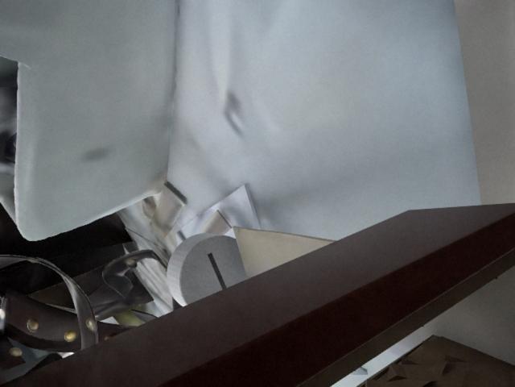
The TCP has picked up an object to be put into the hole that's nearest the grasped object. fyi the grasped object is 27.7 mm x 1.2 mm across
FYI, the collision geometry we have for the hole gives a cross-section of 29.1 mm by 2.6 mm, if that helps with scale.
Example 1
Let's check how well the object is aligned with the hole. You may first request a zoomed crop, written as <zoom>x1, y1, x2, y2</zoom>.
<zoom>190, 80, 430, 320</zoom>
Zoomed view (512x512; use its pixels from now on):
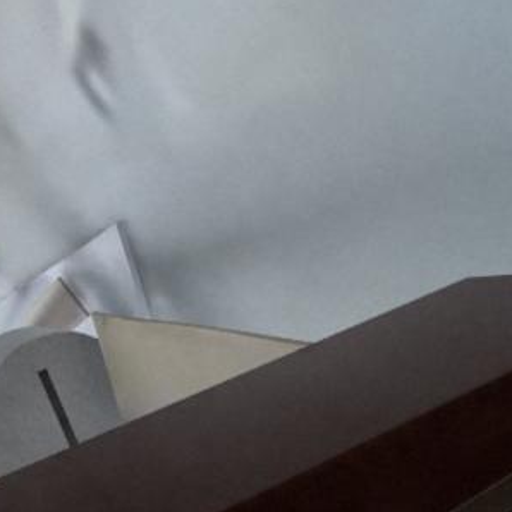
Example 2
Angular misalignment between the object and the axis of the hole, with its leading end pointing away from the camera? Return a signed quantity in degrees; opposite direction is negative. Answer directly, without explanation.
16
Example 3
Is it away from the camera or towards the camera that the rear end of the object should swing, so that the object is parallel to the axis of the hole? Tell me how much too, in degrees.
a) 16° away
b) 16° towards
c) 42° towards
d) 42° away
a
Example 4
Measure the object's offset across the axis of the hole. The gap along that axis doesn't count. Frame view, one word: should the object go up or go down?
down
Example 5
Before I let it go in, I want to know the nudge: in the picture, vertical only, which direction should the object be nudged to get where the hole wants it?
Down
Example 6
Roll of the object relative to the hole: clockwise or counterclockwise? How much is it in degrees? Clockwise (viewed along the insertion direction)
clockwise, 8°
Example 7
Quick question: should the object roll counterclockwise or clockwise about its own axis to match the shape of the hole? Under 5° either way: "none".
counterclockwise
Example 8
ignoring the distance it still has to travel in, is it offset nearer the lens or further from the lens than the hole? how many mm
further from the lens, 2.6 mm
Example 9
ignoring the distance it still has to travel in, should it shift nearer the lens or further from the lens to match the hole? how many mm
nearer the lens, 2.6 mm
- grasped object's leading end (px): (107, 363)
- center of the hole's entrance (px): (63, 420)
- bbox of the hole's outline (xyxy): [37, 368, 88, 471]
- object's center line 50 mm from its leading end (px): (163, 382)
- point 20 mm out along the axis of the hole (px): (99, 432)
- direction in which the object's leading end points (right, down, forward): [-0.26, 0.07, 0.96]
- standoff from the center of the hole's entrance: 10.4 mm
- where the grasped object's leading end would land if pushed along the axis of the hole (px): (88, 360)
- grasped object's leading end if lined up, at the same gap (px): (81, 426)
